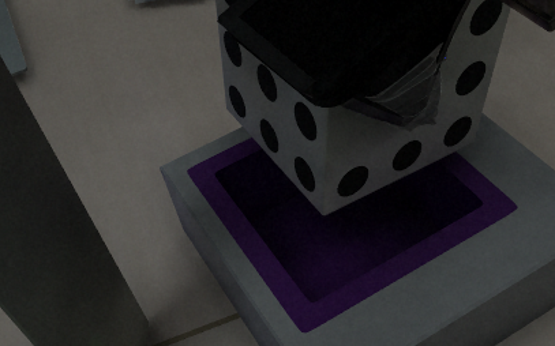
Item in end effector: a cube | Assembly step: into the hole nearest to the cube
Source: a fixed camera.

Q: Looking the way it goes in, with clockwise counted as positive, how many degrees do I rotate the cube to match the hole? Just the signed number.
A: +2
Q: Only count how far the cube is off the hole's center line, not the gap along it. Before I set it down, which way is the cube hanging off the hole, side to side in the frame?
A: Right
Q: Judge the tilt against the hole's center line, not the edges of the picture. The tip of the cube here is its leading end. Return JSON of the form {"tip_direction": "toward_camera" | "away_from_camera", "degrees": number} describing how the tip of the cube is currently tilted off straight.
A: {"tip_direction": "toward_camera", "degrees": 2}
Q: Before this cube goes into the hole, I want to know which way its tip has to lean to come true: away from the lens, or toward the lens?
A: Away from the lens
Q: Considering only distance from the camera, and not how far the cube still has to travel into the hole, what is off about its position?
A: It is too far from the camera
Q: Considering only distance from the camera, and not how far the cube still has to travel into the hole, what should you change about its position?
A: Move it closer to the camera
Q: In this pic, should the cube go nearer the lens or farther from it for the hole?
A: Nearer
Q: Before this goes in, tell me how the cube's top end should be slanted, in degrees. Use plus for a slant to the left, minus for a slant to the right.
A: +6°
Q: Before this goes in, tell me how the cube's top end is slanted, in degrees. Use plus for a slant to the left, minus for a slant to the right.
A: -6°
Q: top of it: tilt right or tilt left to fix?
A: left
